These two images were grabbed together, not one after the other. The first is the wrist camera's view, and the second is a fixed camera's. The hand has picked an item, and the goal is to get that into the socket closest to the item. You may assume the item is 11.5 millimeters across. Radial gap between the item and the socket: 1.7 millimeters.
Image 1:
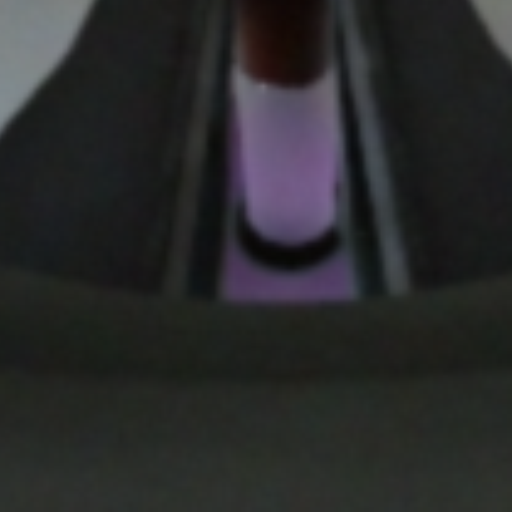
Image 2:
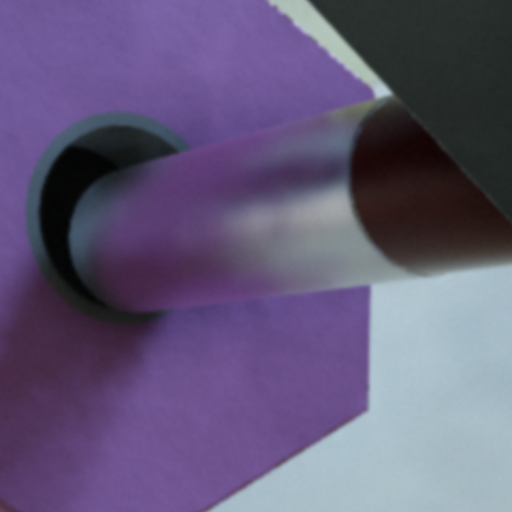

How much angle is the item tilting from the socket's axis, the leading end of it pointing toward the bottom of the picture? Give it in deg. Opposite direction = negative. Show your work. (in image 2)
Leading end at (132, 240)
30 mm back along its center line: (329, 201)
If it were straight, that would be at (330, 193)
The difference has a component of 8.1 px toward the bottom of the picture
At about 15.05 px/mm, that's 8.1 / 15.05 = 0.5 mm
Its rear end leans asin(0.5 / 30) = 1° that way, so its leading end points toward the top of the picture
Final answer: -1

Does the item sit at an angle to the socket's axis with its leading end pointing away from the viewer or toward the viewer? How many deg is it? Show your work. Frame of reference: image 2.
If it were straight, the item would be seen about 27° from end-on
It's seen about 26° from end-on
Its rear end leans 27 - 26 = 1° toward the viewer, so its leading end points away from the viewer
Final answer: away, 1 degree
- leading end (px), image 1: (291, 211)
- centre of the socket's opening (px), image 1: (290, 224)
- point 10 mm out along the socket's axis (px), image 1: (288, 193)
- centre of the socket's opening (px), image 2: (124, 216)
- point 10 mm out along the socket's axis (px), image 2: (182, 201)
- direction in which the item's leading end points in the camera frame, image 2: [-0.52, 0.18, 0.84]
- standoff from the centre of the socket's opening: 0.2 mm
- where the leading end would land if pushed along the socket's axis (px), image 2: (130, 240)
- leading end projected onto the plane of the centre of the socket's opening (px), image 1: (291, 212)

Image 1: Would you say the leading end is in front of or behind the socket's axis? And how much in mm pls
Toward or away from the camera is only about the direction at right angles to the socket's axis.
behind, 2.0 mm

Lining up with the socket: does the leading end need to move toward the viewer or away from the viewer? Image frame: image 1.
toward
